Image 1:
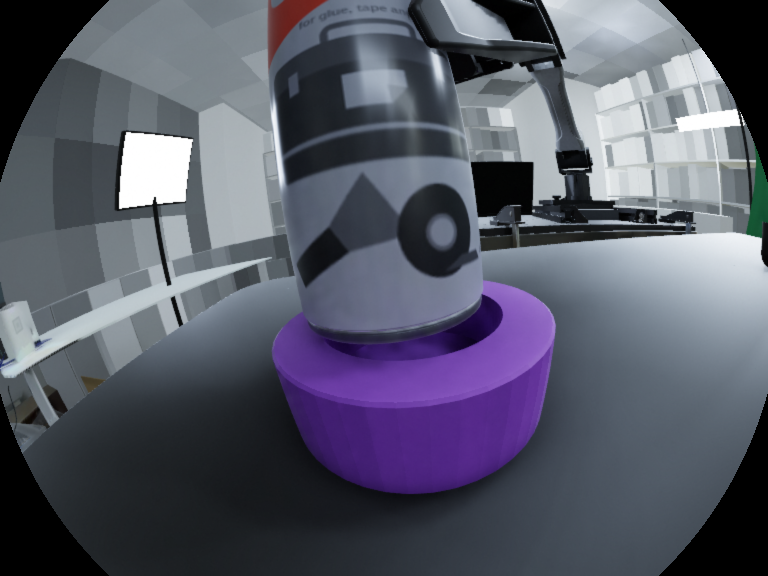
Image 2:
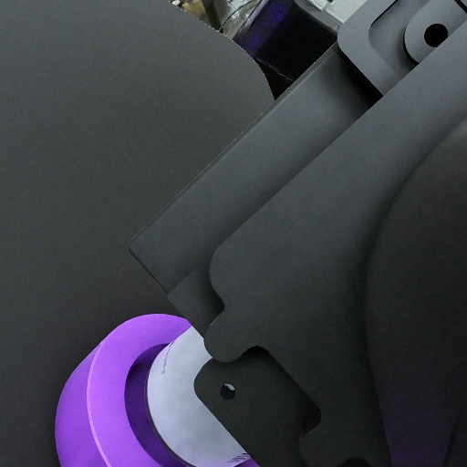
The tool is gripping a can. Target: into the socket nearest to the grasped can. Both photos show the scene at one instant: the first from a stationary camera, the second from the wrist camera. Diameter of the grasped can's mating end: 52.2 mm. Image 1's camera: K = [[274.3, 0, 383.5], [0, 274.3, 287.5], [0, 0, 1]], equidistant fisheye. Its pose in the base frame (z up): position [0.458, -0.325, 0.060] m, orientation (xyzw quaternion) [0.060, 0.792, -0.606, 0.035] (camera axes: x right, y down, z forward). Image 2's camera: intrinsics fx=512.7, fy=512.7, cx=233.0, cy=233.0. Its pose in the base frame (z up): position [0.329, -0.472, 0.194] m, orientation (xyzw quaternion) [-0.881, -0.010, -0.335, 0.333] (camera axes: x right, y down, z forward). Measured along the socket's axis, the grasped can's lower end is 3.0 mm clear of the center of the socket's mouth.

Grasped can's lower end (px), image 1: (394, 305)
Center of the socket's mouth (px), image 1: (411, 313)
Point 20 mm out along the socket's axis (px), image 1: (403, 246)
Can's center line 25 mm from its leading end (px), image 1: (381, 220)
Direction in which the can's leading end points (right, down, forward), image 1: [0.15, 0.96, 0.25]
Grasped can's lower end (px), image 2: (199, 404)
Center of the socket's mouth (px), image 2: (185, 404)
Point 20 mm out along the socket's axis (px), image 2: (214, 383)
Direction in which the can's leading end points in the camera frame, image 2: [-0.61, 0.57, 0.55]
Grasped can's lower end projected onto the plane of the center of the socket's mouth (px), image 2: (195, 407)
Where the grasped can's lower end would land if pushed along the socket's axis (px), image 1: (395, 314)
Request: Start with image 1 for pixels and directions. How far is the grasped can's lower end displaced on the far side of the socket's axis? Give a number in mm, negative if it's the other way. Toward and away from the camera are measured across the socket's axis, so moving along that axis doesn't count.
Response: 1
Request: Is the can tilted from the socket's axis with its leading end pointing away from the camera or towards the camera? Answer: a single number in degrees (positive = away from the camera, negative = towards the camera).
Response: -1
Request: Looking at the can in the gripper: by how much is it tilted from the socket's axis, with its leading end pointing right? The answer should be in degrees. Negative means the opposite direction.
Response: 1
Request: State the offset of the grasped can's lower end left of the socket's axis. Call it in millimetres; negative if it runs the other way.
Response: 5
